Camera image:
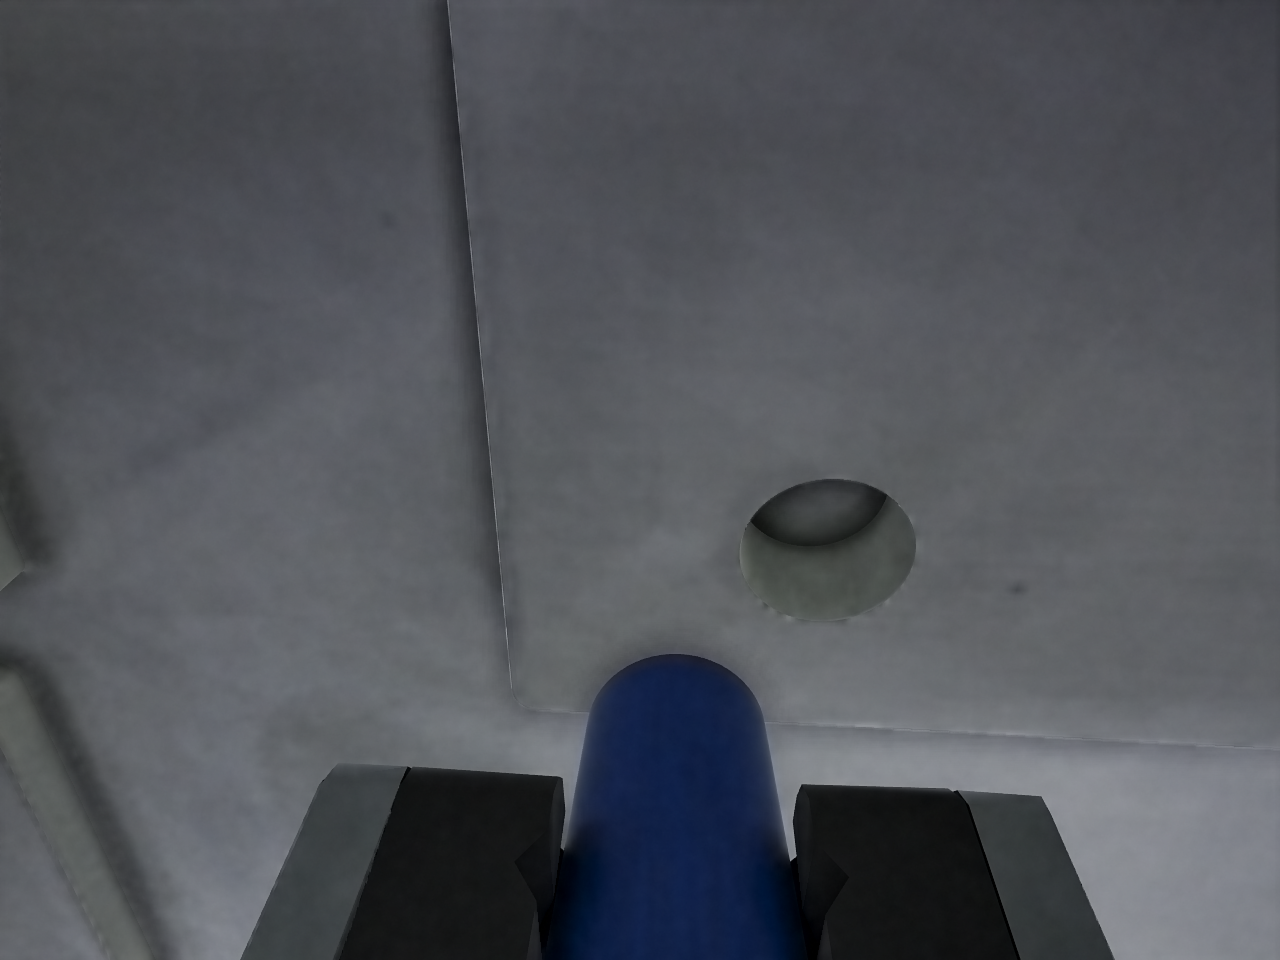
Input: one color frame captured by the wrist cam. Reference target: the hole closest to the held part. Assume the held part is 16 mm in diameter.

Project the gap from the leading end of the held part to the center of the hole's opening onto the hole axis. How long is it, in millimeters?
14.8 mm
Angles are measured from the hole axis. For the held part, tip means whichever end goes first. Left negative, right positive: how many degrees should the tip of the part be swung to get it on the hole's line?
3°
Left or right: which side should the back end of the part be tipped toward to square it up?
Left
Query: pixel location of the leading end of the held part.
[675, 732]
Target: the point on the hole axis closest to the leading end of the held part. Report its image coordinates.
[847, 657]
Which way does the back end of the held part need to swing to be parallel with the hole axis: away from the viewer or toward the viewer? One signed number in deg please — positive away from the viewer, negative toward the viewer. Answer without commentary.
+15
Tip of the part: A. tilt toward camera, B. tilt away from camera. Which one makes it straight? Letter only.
A
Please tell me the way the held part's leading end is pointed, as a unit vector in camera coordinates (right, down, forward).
[0.04, -0.27, 0.96]
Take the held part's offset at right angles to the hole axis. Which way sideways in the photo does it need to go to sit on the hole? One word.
right
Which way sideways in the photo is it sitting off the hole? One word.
left
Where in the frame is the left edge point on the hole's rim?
[740, 559]
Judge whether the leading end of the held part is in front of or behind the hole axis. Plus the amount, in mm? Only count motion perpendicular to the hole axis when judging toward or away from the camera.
8.0 mm behind
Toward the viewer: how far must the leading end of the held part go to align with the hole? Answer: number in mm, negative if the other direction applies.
+8.0
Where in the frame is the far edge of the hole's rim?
[827, 621]
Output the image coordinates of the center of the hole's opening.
[826, 554]
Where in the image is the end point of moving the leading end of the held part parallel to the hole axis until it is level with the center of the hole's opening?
[680, 625]
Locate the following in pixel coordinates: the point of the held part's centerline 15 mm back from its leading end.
[675, 842]
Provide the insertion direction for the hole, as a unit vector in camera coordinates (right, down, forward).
[0.07, -0.51, 0.86]
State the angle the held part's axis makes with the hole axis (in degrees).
15
